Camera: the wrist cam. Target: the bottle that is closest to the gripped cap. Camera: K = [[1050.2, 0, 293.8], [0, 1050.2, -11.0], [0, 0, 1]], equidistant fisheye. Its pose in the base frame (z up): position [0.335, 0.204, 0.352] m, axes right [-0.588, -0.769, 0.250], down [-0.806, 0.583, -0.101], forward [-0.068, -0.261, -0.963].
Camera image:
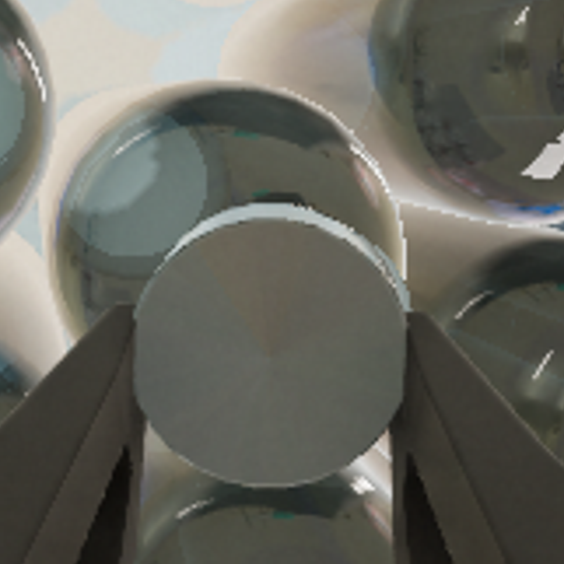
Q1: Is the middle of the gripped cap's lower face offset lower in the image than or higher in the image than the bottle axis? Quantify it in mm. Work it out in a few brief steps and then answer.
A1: Leading end at (270, 324), bottle at (317, 326)
Gap along the axis ≈ 6.3 mm
Pushed straight on, it lands at (258, 313)
Its miss has a component of 15.8 px toward the top of the picture
Scale that way ≈ 8.03 px/mm
Offset = 15.8 / 8.03 = 2.0 mm
Answer: Higher, 2.0 mm
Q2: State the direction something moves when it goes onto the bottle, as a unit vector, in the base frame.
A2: [0.00, 0.00, -1.00]
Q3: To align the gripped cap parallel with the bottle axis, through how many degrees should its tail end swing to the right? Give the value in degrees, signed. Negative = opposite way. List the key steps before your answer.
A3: Leading end at (270, 324)
10 mm back along its center line: (269, 343)
If it were straight, that would be at (292, 343)
The difference has a component of 21.8 px to the left
At about 9.36 px/mm, that's 21.8 / 9.36 = 2.3 mm
Its tail end leans asin(2.3 / 10) = 13° that way, so its leading end points to the right
Answer: 13
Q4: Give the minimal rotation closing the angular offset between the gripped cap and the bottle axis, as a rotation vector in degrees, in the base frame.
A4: [10, -9, 0]
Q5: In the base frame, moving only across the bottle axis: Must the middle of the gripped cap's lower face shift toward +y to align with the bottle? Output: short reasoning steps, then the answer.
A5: Move to the right ≈ 7.3 mm, along [-0.61, -0.79, 0.00]
Move toward the bottom of the picture ≈ 2.0 mm, along [-0.79, 0.61, 0.00]
y: 7.3 × -0.79 + 2.0 × 0.61 = -4.5 mm
Answer: No
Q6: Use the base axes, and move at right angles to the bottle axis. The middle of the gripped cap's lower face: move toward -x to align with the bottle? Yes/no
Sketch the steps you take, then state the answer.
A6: Move to the right ≈ 7.3 mm, along [-0.61, -0.79, 0.00]
Move toward the bottom of the picture ≈ 2.0 mm, along [-0.79, 0.61, 0.00]
x: 7.3 × -0.61 + 2.0 × -0.79 = -6.0 mm
Answer: Yes
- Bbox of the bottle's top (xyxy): [218, 227, 412, 421]
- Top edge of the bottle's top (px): (317, 226)
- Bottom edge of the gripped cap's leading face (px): (270, 440)
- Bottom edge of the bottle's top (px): (317, 422)
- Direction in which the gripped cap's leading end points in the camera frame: [-0.02, 0.12, 0.99]
